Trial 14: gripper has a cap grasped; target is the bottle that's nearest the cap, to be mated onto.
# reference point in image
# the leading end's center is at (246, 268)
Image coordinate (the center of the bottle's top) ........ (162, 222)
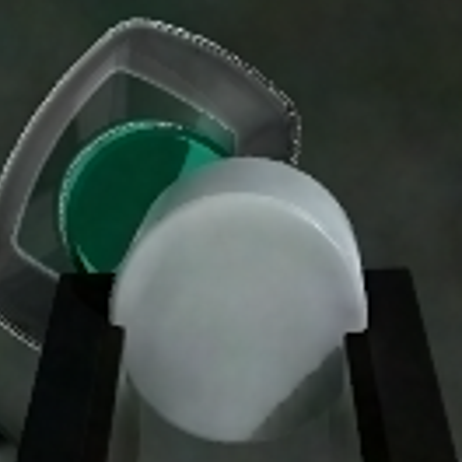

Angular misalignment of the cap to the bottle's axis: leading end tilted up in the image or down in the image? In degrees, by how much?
8 deg up
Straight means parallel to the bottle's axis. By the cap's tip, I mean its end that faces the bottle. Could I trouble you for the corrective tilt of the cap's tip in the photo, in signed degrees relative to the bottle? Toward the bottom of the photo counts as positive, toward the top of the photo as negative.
+8°
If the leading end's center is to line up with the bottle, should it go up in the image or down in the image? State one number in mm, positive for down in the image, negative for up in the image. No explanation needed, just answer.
-4
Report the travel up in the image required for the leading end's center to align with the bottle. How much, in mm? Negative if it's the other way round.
4
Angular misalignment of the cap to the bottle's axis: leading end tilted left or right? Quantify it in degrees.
11 deg right
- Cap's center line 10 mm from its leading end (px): (241, 296)
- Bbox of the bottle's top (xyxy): [65, 127, 255, 317]
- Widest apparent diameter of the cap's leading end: 227 px
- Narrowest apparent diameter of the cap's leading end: 220 px
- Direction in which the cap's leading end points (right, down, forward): [-0.01, -0.11, 0.99]
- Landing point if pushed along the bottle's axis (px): (238, 262)
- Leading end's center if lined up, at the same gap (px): (167, 226)
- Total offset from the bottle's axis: 9 mm
